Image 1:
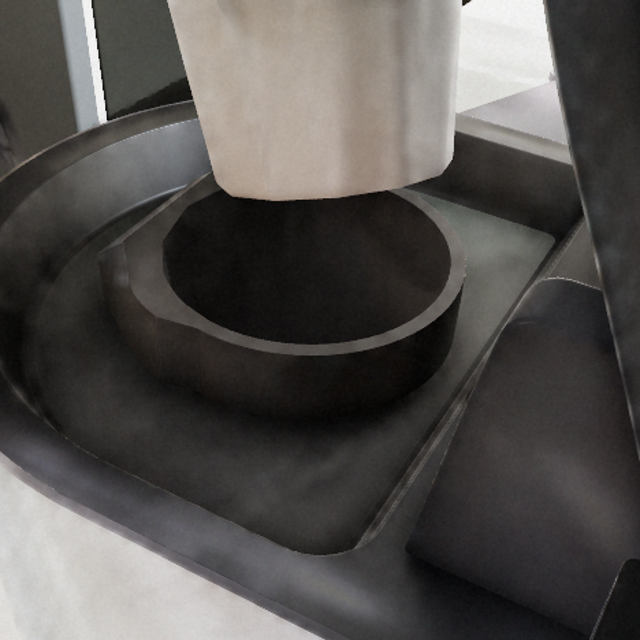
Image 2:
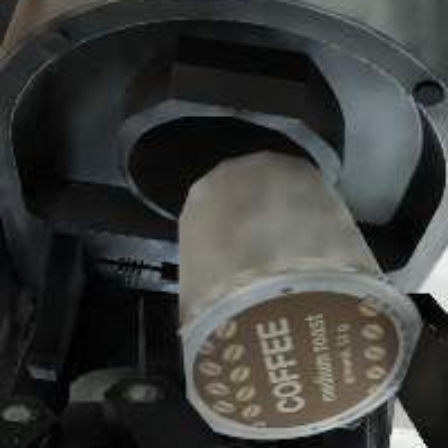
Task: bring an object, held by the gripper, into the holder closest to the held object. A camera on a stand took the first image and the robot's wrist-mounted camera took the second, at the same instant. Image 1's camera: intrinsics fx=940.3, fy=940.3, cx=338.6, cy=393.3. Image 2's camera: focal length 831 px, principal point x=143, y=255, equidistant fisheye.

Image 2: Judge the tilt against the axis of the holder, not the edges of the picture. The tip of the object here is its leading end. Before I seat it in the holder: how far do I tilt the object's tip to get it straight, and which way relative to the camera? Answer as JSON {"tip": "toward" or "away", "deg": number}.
{"tip": "toward", "deg": 16}

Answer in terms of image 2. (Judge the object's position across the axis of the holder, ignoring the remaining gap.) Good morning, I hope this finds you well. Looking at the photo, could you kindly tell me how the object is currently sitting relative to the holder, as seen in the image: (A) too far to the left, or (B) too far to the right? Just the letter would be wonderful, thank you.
B

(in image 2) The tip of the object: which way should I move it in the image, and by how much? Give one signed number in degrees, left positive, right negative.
-14°

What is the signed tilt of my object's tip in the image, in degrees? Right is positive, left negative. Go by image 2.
-14°

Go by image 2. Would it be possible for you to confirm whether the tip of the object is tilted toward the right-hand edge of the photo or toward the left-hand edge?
It is tilted toward the left-hand edge.
